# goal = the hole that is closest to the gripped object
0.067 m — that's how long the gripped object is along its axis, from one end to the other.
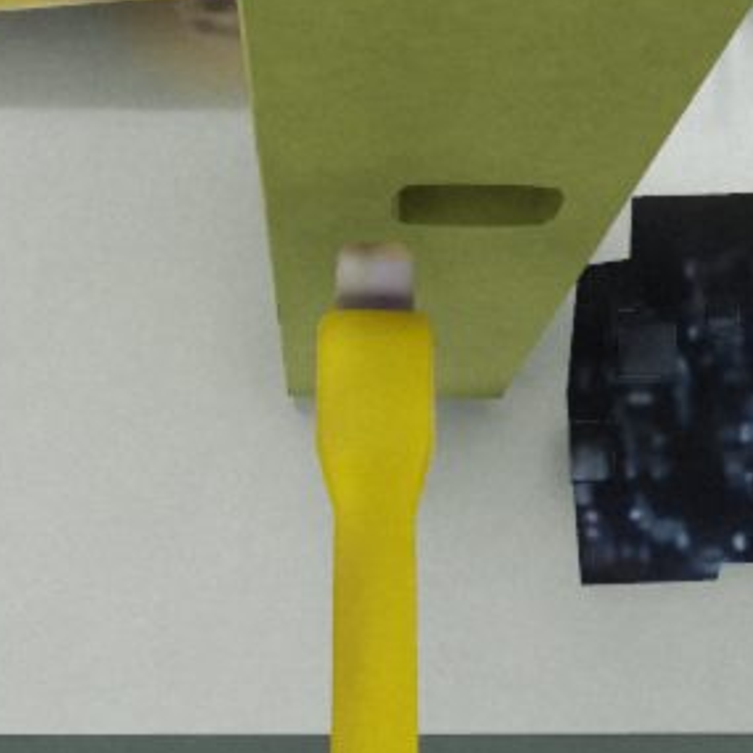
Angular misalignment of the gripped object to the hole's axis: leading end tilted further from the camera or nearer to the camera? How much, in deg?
further, 14 degrees
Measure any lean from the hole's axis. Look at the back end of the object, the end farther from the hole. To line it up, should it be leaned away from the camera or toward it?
Away
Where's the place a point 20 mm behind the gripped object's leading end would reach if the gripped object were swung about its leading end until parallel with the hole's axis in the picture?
[375, 483]
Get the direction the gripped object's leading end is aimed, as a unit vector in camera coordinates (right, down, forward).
[0.00, -0.94, 0.35]
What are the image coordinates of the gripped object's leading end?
[375, 247]
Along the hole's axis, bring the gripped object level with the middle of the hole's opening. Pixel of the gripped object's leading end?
[375, 177]
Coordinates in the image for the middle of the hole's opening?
[476, 206]
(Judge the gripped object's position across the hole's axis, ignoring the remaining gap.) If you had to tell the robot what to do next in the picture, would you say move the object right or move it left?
I'd say move it right.
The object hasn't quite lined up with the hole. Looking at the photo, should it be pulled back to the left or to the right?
It should be pulled back to the right.
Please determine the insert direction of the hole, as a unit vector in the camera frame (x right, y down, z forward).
[0.00, -0.99, 0.12]
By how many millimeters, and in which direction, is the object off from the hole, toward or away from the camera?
7.1 mm toward the camera
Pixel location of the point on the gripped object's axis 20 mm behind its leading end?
[374, 467]
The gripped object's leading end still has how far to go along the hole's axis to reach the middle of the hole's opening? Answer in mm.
6.2 mm
